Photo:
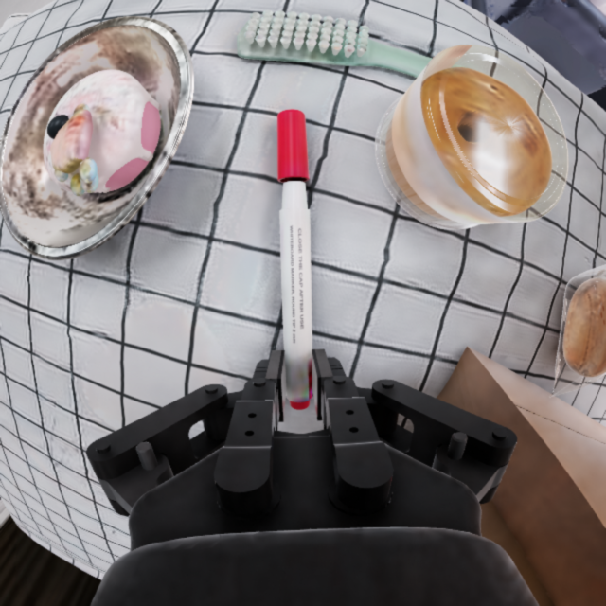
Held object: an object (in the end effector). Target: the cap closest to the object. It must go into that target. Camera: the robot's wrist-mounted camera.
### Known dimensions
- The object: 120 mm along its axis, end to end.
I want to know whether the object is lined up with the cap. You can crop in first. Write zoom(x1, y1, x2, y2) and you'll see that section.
zoom(250, 160, 370, 280)
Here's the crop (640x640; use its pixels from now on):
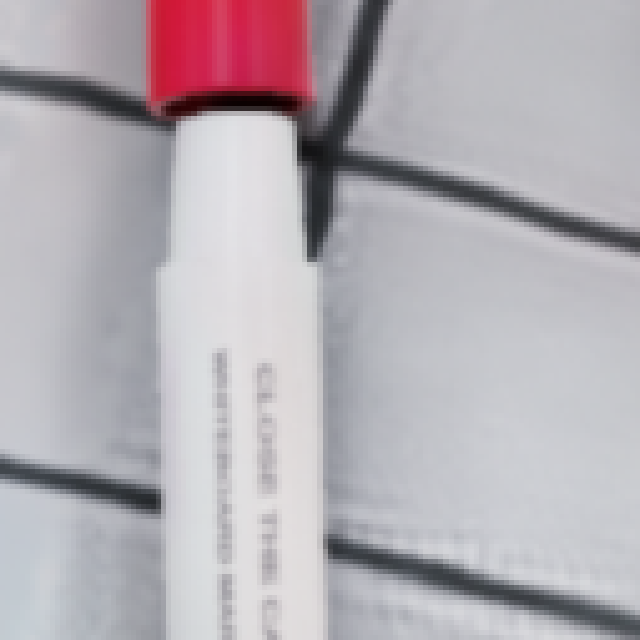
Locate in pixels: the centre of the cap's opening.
[231, 106]
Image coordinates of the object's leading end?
[235, 122]
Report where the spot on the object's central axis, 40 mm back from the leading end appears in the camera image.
[244, 543]
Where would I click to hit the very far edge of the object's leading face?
[235, 135]
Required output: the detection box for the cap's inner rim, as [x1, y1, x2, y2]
[160, 91, 302, 121]
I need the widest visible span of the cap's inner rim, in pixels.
142 px
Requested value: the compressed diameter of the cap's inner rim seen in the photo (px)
30 px
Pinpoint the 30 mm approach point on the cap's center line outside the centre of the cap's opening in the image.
[243, 416]
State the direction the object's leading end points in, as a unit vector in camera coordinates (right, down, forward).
[-0.02, -0.98, -0.18]
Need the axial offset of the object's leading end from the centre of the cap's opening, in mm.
1.9 mm
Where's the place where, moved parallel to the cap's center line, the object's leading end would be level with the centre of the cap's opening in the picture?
[234, 103]
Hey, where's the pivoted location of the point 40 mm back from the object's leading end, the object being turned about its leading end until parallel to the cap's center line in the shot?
[251, 542]
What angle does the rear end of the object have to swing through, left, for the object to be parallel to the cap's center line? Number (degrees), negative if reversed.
-1
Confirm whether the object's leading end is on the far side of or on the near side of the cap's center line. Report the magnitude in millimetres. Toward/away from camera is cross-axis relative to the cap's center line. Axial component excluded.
Hard to tell from this view: somewhere between 6.0 mm to the near side and 4.0 mm to the far side. A closer look or another angle would help.
